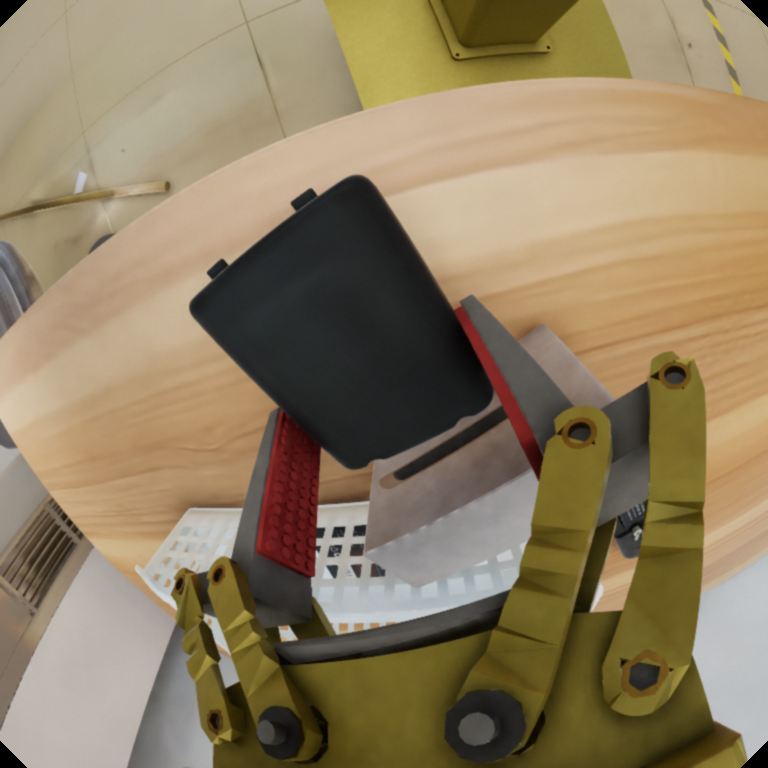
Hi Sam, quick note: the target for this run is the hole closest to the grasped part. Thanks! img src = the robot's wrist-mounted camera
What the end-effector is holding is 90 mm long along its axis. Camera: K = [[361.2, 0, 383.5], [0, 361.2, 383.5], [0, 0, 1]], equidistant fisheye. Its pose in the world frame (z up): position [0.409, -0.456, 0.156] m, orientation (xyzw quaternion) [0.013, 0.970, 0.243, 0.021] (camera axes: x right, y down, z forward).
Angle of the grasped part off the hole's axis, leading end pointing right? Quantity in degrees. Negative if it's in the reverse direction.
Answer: -4
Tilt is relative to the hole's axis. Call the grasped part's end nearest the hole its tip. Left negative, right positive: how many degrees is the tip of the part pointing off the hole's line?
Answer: -4°
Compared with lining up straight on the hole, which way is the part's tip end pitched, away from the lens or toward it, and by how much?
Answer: Away from the lens, 11°
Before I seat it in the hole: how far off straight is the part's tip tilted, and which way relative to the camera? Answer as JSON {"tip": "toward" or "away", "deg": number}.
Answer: {"tip": "away", "deg": 11}
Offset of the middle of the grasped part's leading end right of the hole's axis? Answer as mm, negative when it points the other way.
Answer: -10.9
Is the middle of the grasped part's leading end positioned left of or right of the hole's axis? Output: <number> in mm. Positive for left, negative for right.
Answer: 10.9
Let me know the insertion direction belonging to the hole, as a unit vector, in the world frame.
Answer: [-0.62, 0.78, 0.00]
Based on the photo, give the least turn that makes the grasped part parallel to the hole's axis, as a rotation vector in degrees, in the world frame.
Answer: [7, 6, 8]
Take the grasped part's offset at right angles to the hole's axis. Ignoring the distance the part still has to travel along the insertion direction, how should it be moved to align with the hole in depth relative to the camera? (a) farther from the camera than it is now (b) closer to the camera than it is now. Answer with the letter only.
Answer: a
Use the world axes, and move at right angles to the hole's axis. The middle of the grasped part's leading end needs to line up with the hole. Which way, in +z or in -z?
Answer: -z
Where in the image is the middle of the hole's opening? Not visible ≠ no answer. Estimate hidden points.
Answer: (459, 440)
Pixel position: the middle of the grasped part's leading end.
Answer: (420, 440)
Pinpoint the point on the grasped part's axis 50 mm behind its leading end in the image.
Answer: (338, 340)
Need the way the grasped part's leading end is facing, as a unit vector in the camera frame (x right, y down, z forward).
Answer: [0.54, 0.67, 0.51]
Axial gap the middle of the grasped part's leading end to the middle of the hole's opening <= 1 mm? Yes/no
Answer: no
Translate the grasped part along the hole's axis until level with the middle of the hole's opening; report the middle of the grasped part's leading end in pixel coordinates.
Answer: (442, 463)
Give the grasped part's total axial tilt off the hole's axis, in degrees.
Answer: 12°
